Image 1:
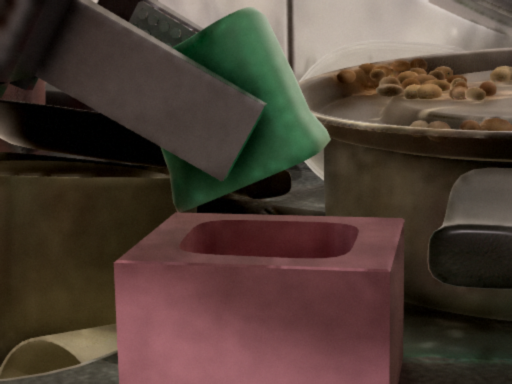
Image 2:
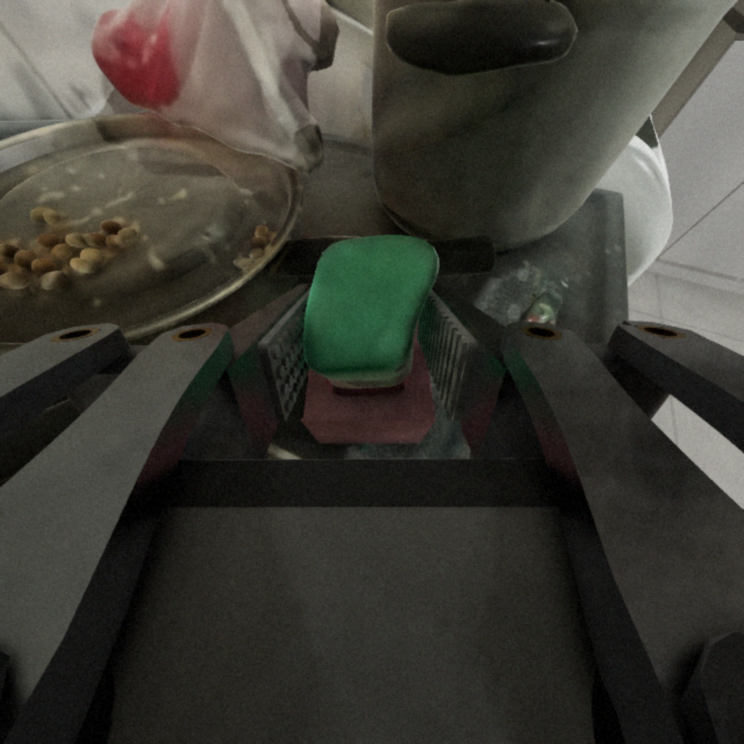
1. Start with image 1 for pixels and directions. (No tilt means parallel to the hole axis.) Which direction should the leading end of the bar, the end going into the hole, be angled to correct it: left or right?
left
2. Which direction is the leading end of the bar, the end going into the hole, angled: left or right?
right
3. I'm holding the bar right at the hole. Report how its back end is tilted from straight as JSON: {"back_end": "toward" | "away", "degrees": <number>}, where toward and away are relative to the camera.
{"back_end": "away", "degrees": 5}
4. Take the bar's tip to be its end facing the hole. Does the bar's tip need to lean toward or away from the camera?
It needs to lean away from the camera.
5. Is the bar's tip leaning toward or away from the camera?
It's leaning toward the camera.
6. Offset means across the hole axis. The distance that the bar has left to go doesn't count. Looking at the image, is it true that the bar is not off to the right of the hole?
Yes
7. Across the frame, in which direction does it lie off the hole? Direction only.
left
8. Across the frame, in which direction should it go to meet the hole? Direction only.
right
